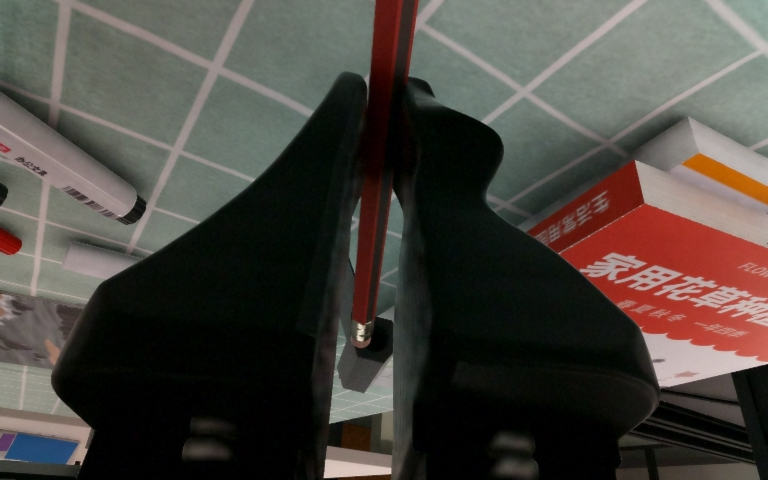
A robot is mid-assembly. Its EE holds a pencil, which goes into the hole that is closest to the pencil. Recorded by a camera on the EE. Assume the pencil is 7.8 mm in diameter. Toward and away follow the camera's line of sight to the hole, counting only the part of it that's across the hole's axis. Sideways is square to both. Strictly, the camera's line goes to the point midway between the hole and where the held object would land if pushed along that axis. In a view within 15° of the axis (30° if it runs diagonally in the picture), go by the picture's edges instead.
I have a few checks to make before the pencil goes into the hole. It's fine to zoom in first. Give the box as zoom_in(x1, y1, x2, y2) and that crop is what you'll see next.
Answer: zoom_in(320, 290, 420, 390)
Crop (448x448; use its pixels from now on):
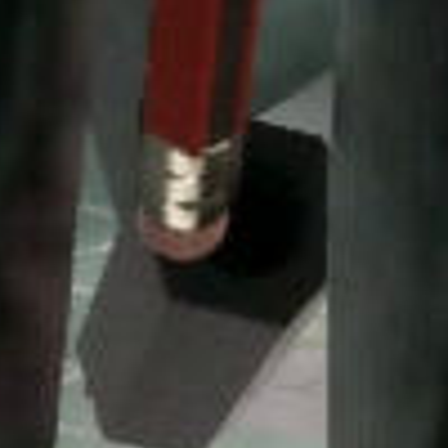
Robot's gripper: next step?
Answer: Tilt the pencil's rear end 9 deg right and 7 deg closer to the camera, pivoting on its leading end. Shift the pencil 4 mm right and 5 mm farther from the camera. Then slide it straight in.
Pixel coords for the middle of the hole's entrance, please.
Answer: (248, 215)
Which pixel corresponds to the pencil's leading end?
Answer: (181, 225)
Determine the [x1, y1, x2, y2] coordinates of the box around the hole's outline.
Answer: [187, 154, 309, 277]
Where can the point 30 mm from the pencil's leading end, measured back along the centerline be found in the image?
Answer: (203, 11)
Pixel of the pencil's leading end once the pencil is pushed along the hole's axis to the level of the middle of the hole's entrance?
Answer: (171, 246)
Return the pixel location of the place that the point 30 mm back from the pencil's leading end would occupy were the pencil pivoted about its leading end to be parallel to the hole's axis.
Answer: (243, 86)
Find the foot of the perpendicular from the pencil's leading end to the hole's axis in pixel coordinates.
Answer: (260, 193)
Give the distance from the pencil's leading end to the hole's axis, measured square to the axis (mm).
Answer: 7 mm
